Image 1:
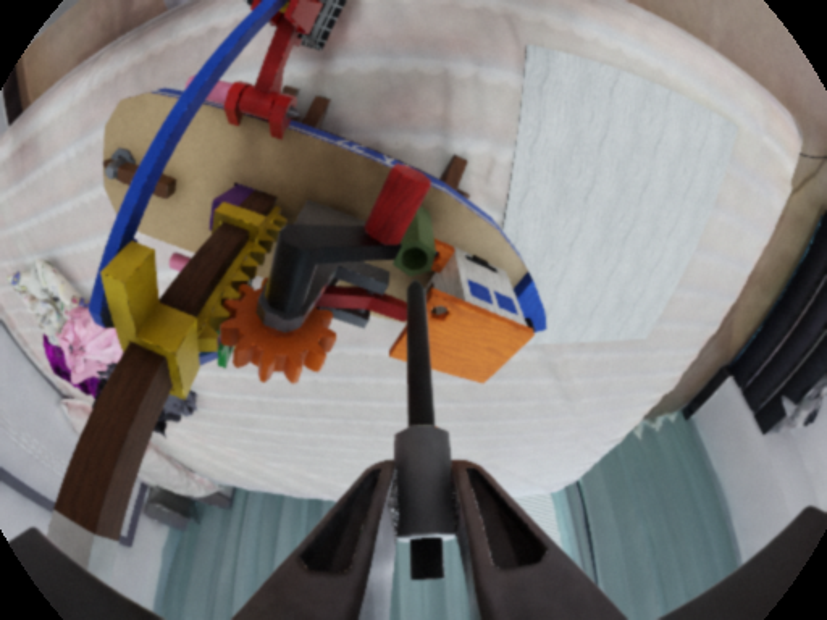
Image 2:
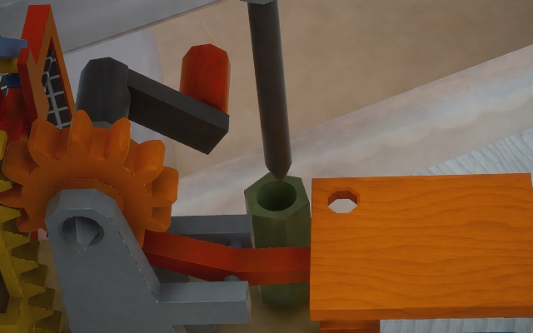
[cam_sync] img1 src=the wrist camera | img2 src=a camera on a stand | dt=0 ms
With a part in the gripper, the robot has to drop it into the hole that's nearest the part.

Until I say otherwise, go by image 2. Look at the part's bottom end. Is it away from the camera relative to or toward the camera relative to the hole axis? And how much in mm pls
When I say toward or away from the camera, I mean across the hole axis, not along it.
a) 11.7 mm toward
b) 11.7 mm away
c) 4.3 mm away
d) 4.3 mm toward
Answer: d
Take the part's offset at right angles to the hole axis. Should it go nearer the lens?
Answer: No
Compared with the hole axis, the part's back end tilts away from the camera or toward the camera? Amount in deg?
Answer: 0°
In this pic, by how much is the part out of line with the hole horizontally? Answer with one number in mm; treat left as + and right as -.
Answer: -1.8 mm
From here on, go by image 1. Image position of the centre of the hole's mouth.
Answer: (414, 259)
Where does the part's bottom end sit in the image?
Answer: (415, 282)
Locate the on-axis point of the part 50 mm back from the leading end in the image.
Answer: (418, 363)
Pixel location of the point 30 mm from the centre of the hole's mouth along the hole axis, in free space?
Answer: (415, 295)
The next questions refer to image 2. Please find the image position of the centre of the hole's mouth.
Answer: (276, 195)
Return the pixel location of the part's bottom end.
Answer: (279, 176)
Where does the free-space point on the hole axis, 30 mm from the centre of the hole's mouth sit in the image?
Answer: (269, 134)
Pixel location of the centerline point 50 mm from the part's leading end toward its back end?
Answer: (268, 64)
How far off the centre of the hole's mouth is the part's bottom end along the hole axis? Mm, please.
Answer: 14.2 mm
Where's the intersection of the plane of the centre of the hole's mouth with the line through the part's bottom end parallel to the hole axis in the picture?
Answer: (282, 204)
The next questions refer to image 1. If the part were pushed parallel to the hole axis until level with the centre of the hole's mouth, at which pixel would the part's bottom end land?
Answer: (414, 266)
